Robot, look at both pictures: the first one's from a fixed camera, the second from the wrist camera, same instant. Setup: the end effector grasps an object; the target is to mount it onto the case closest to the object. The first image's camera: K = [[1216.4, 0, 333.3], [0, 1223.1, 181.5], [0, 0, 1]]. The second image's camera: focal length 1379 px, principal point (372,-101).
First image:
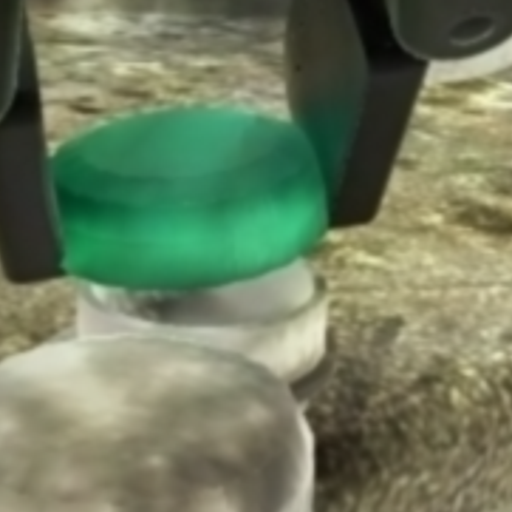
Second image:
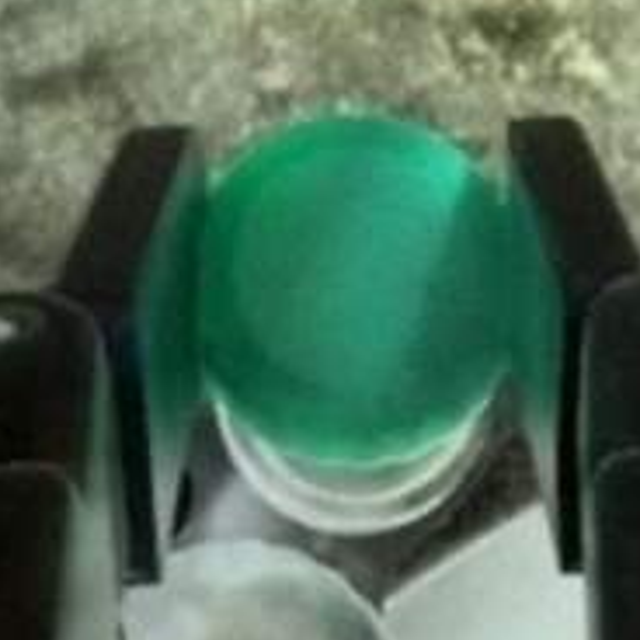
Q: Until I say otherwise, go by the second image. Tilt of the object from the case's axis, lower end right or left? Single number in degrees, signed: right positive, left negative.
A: 4
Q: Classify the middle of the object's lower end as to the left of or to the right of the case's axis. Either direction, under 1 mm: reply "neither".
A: Left
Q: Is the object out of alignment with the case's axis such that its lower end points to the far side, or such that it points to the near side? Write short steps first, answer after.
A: Lower end at (353,293)
10 mm back along its center line: (353,263)
If it were straight, that would be at (364,256)
The difference has a component of 9.9 px to the near side
At about 10.86 px/mm, that's 9.9 / 10.86 = 0.9 mm
Its back end leans asin(0.9 / 10) = 5° that way, so its lower end points to the far side
Final answer: Far side
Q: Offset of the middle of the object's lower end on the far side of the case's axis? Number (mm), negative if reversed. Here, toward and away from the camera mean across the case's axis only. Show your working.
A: The second image: lower end at (353,293), case at (360,366)
The first image: lower end at (188,226), case at (203,279)
Let g be the gap along the axis, d the offset away from the second image's camera, and s the offset to the right in the second image
s ≈ -2.9 mm
In the second image it looks 5.9 mm out along the axis: 0.29 g + 0.96 d + 0.03 s = 5.9
In the first image it looks 5.9 mm out along the axis: 0.93 g + 0.37 d - 0.07 s = 5.9
Solving: g = 4.1 mm, d = 5.0 mm
Final answer: 5.0
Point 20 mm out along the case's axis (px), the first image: (206,99)
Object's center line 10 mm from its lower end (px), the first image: (180,142)
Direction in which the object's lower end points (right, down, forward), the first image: [0.03, 0.92, 0.38]
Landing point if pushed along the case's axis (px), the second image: (349,306)
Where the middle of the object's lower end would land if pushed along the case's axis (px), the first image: (187,260)
